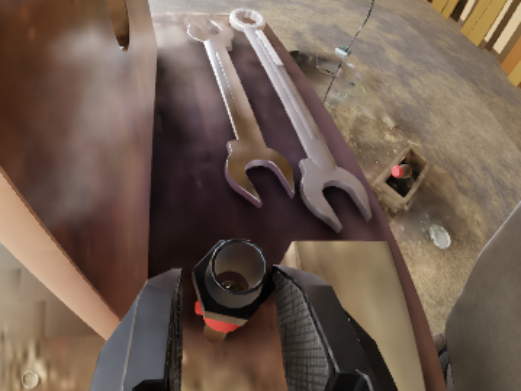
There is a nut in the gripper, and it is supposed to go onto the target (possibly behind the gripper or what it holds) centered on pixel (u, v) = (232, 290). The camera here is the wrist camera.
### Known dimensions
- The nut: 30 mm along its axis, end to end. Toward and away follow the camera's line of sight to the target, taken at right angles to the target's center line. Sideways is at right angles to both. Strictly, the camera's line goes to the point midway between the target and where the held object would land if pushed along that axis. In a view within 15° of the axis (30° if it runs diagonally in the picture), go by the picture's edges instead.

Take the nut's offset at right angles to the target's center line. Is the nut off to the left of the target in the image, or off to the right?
It's off to the left.
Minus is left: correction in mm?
1.0 mm
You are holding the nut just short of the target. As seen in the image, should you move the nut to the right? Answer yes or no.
Yes
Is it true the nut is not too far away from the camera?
Yes
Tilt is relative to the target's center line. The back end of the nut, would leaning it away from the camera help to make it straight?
Yes
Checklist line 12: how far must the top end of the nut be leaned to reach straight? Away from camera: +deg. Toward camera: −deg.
13°
